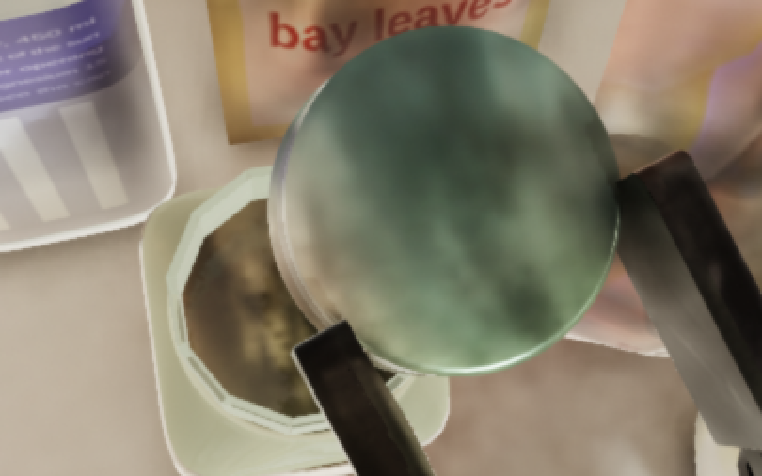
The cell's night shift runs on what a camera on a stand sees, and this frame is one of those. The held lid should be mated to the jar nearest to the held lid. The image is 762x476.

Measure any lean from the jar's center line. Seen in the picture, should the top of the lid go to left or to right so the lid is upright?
left
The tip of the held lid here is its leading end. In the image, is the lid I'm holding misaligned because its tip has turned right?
No
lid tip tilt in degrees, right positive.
-6
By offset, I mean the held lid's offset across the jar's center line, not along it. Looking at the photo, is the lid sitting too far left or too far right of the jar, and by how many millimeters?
Too far right, 17 mm
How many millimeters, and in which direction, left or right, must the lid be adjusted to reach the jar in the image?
17 mm, left
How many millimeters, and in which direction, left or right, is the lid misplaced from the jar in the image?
17 mm, right
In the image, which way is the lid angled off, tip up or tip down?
Tip up
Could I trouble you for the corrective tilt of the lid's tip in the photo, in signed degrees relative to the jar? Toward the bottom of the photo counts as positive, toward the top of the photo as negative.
+11°
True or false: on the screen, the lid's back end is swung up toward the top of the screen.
False
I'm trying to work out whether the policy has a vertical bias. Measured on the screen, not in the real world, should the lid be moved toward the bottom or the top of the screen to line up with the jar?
Bottom
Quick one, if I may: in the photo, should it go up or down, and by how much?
Down, 9 mm
